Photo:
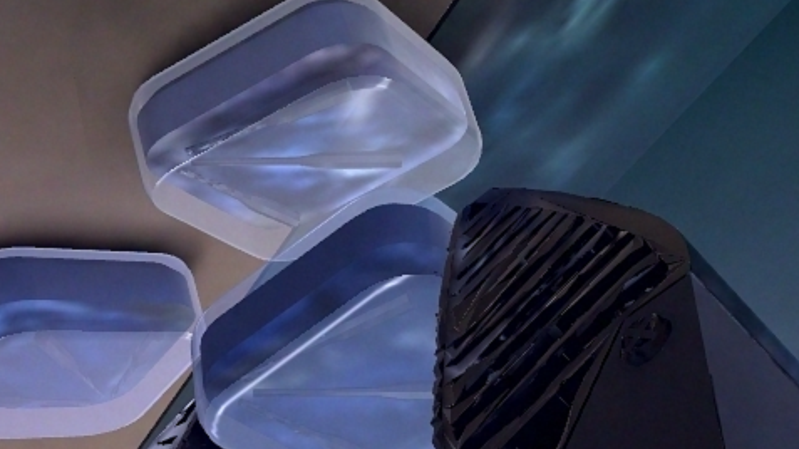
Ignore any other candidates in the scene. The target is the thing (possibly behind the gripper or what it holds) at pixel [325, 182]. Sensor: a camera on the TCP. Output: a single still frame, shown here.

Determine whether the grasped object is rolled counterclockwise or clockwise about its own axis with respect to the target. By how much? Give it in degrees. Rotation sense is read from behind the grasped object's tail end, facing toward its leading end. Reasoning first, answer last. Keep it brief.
Across its leading end, its midline runs from [272, 391] to [494, 235]
Matched to the target, that would run from [260, 382] to [505, 244]
So it's rolled about 8° counterclockwise
=> counterclockwise, 8°
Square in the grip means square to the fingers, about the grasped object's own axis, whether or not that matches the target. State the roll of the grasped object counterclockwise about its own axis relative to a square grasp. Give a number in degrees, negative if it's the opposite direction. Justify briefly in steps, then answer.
Across its leading end, its midline runs from [272, 391] to [494, 235]
Square in the fingers, that would run from [272, 390] to [494, 235]
So it's rolled about 0°
=> 0
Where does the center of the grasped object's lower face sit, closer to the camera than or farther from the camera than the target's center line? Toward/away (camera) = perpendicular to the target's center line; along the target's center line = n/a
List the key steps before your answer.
Leading end at [379, 315], target at [325, 182]
Gap along the axis ≈ 20.9 mm
Pushed straight on, it lands at [333, 167]
Its miss has a component of 11.9 px closer to the camera
Scale that way ≈ 3.92 px/mm
Offset = 11.9 / 3.92 = 3.0 mm
=> closer
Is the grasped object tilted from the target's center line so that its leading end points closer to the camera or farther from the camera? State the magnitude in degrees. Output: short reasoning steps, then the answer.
If it were straight, the grasped object would be seen about 67° from end-on
It's seen about 49° from end-on
Its tail end leans 67 - 49 = 18° closer to the camera, so its leading end points farther from the camera
=> farther, 18°
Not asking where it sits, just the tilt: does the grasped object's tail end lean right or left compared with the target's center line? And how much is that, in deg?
left, 4°
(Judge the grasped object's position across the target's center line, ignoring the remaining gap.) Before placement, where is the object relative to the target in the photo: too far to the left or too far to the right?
It's too far to the right.
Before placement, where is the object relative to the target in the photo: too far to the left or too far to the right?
It's too far to the right.
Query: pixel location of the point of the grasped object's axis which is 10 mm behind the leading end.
[392, 380]
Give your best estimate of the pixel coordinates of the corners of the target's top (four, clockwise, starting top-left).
[127, 202], [373, 64], [502, 164], [286, 277]
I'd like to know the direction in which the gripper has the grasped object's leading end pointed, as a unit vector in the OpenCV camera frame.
[-0.20, -0.72, 0.66]
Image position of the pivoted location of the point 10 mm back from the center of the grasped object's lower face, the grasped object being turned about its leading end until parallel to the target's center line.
[403, 391]
